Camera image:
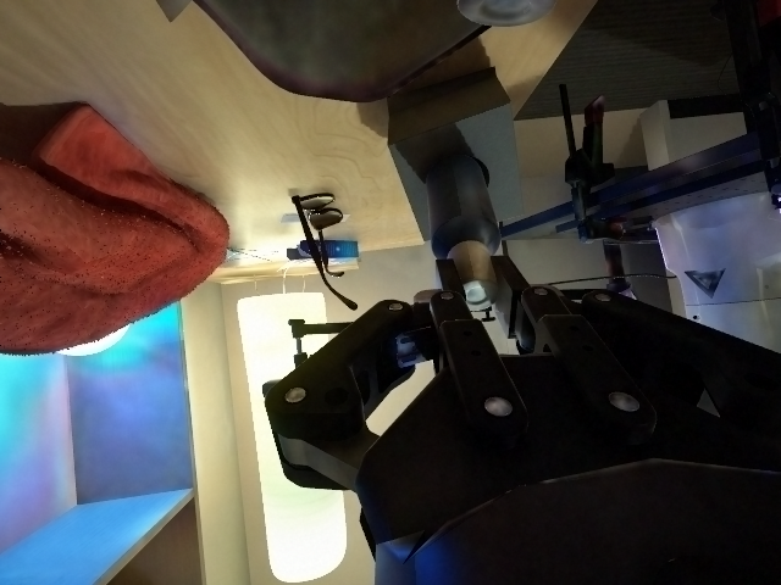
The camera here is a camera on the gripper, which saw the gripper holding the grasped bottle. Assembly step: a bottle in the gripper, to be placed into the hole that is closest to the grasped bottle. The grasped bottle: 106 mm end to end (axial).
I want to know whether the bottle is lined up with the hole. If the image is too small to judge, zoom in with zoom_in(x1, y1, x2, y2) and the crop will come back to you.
zoom_in(340, 70, 600, 330)
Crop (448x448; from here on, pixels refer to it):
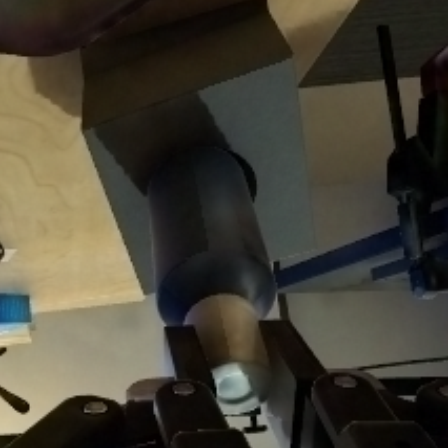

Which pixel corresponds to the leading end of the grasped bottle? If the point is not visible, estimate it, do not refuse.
(195, 188)

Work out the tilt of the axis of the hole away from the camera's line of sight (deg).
30.9°

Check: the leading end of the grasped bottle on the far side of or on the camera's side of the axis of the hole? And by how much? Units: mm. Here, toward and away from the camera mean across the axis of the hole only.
camera's side, 6 mm

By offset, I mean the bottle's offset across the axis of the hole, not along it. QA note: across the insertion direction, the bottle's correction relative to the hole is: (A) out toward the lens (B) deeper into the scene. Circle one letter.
B

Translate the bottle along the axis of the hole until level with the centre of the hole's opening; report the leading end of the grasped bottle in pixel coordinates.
(194, 184)

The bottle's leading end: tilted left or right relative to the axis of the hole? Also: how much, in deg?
left, 0.9°

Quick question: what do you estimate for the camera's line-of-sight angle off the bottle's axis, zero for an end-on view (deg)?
29.0°

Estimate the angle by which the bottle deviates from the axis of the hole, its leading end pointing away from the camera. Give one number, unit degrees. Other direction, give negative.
1.1

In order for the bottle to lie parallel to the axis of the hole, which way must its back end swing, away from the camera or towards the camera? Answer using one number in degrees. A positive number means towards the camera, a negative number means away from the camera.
-1.1

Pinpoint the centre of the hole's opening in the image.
(204, 195)

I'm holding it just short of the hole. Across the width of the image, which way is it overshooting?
To the left.

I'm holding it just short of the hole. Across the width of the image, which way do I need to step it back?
To the right.

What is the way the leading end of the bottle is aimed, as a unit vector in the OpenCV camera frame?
[0.01, -0.71, 0.70]

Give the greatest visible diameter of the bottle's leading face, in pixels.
97 px

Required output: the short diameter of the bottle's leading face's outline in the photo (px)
82 px
